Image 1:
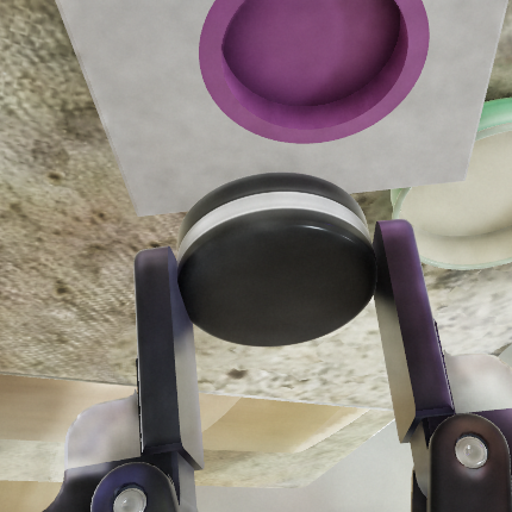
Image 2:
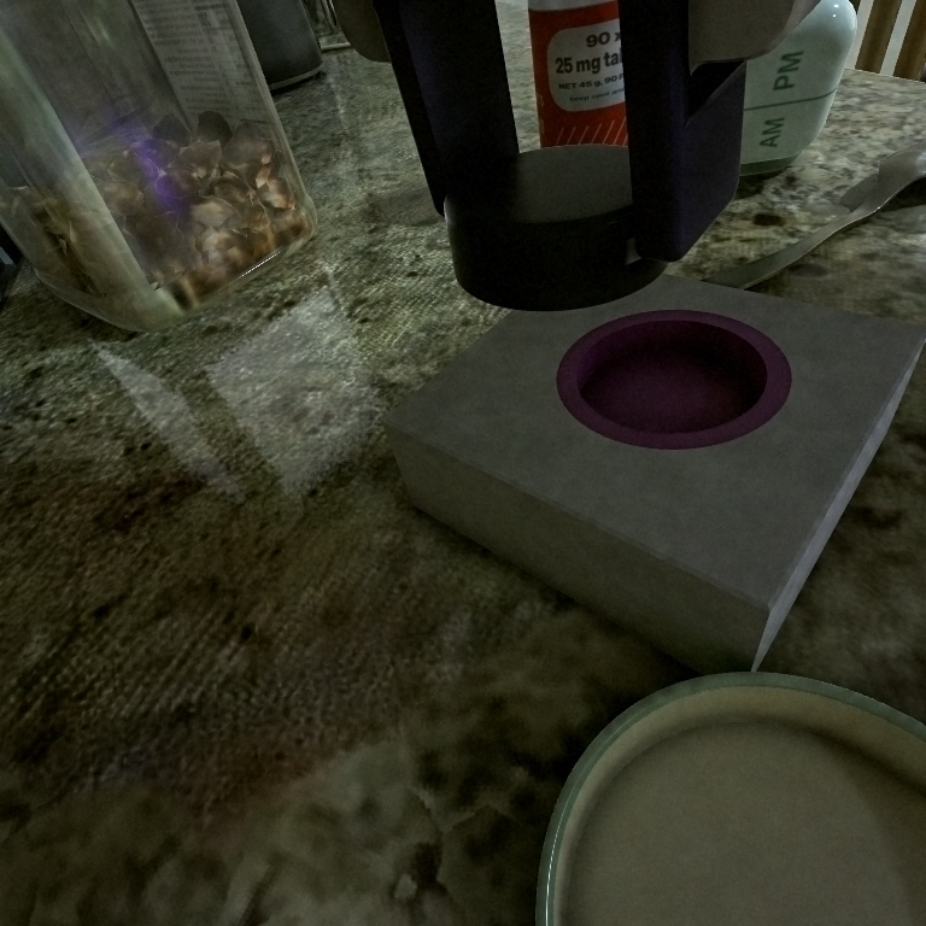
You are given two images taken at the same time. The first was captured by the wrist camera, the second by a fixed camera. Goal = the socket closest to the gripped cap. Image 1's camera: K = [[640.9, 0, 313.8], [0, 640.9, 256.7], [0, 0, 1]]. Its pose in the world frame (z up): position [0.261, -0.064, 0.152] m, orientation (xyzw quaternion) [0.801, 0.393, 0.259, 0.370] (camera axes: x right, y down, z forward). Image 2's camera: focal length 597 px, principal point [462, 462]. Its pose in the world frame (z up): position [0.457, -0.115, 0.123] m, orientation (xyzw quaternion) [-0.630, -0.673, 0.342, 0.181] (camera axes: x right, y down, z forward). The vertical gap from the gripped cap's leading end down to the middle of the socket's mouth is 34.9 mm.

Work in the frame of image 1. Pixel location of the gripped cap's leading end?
[273, 241]

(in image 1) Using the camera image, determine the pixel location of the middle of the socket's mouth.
[315, 58]

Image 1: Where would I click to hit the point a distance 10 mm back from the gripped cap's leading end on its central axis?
[277, 277]

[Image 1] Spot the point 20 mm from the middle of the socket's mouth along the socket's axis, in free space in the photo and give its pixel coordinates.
[327, 118]

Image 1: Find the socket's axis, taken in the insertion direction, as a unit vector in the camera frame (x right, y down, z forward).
[-0.12, -0.80, 0.59]

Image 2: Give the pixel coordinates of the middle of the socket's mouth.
[667, 371]

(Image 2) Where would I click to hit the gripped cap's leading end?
[559, 259]

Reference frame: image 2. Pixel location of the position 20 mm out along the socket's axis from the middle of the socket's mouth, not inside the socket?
[672, 294]

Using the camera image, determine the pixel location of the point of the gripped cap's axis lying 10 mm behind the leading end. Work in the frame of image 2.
[557, 205]

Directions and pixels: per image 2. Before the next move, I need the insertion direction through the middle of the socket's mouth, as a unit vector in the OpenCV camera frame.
[0.19, 0.69, 0.70]

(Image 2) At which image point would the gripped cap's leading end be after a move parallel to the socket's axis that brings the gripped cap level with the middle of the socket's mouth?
[570, 400]

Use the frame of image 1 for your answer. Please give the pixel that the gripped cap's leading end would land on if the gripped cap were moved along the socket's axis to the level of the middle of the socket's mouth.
[261, 129]

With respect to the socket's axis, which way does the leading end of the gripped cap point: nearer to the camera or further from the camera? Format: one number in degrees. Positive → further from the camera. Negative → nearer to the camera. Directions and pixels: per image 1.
4

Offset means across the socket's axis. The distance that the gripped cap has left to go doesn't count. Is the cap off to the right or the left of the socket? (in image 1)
It's off to the left.

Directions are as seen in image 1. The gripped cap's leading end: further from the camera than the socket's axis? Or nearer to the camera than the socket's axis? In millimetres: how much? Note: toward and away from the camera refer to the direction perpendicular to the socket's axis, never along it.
further, 18.0 mm
